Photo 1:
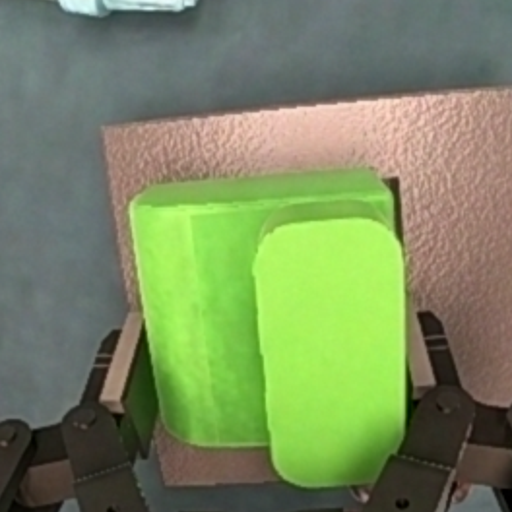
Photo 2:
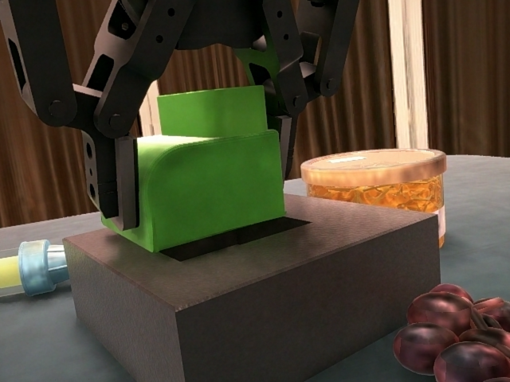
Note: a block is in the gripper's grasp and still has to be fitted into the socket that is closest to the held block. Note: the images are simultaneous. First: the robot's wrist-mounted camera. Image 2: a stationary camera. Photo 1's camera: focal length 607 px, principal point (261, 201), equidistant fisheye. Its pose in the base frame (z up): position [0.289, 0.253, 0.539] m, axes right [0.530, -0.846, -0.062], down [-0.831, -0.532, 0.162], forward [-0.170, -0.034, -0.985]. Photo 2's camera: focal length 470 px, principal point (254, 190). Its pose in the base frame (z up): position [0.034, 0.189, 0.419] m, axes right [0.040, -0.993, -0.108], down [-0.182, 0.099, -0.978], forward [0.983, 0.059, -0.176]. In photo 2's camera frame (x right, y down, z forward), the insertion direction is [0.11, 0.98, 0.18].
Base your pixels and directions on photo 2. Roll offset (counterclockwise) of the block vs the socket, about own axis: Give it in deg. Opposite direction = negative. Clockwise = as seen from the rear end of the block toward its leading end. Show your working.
Across its leading end, its midline runs from (124, 237) to (247, 205)
Matched to the socket, that would run from (124, 237) to (246, 205)
So it's rolled about 1° clockwise
Answer: -1
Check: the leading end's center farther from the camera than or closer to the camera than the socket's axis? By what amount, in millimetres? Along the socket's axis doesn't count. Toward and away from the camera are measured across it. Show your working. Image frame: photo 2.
Photo 2: leading end at (190, 220), socket at (213, 228)
Photo 1: leading end at (270, 282), socket at (298, 294)
Let g be the gap along the axis, d the offset away from photo 2's camera, and s the offset to the right in photo 2
s ≈ -9.5 mm
In photo 2 it looks 5.3 mm out along the axis: 0.97 g + 0.24 d + 0.01 s = 5.3
In photo 1 it looks -3.3 mm out along the axis: 0.31 g - 0.88 d + 0.35 s = -3.3
Solving: g = 5.1 mm, d = 1.8 mm
Answer: Farther, 1.8 mm
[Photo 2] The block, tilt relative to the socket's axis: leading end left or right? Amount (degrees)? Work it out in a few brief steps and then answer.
Leading end at (190, 220)
50 mm back along its center line: (176, 109)
If it were straight, that would be at (175, 109)
The difference has a component of 1.1 px right
At about 2.31 px/mm, that's 1.1 / 2.31 = 0.5 mm
Its rear end leans asin(0.5 / 50) = 1° that way, so its leading end points left
Answer: Left, 1°
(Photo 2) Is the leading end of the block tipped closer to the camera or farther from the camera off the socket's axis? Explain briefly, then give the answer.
If it were straight, the block would be seen about 77° from end-on
It's seen about 76° from end-on
Its rear end leans 77 - 76 = 1° closer to the camera, so its leading end points farther from the camera
Answer: Farther
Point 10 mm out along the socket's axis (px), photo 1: (298, 305)
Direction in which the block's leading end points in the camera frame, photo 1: [0.06, -0.19, 0.98]
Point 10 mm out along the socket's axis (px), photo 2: (210, 207)
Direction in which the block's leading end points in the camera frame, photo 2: [0.09, 0.97, 0.20]
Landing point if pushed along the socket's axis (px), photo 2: (192, 230)
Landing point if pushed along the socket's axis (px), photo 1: (271, 277)
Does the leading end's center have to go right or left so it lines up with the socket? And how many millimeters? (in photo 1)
Right, 8.6 mm
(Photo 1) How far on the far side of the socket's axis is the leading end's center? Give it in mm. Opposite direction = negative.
-4.5
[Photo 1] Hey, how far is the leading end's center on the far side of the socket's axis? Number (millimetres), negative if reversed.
-4.5
